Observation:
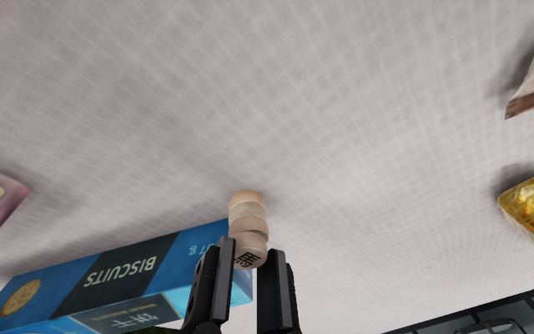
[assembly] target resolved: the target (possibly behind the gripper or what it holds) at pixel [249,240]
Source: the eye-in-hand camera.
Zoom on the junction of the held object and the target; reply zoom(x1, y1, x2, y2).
zoom(200, 200, 300, 300)
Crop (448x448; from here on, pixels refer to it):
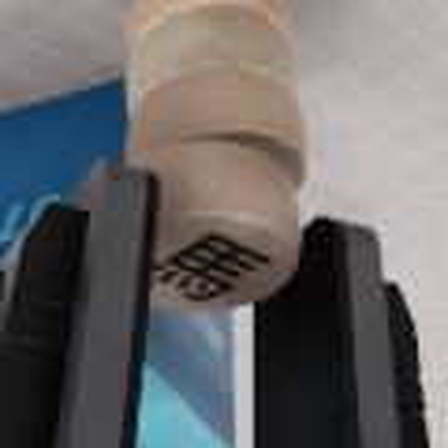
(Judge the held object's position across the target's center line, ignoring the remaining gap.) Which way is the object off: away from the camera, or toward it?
toward
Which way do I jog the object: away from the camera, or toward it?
away
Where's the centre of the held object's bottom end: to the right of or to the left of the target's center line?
left
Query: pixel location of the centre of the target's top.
(219, 182)
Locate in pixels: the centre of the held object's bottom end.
(204, 192)
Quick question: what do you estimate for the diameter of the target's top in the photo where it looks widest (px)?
180
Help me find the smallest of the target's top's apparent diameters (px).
97
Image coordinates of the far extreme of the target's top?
(221, 228)
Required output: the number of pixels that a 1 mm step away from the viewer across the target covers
4.0
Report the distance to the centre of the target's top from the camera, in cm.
14.1 cm
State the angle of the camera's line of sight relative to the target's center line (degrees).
59
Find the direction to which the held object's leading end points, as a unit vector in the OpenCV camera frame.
[-0.06, -0.63, 0.78]
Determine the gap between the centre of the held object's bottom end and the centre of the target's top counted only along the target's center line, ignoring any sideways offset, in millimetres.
2.2
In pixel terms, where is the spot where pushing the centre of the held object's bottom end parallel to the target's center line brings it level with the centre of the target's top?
(203, 177)
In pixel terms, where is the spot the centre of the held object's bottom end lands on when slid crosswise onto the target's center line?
(220, 197)
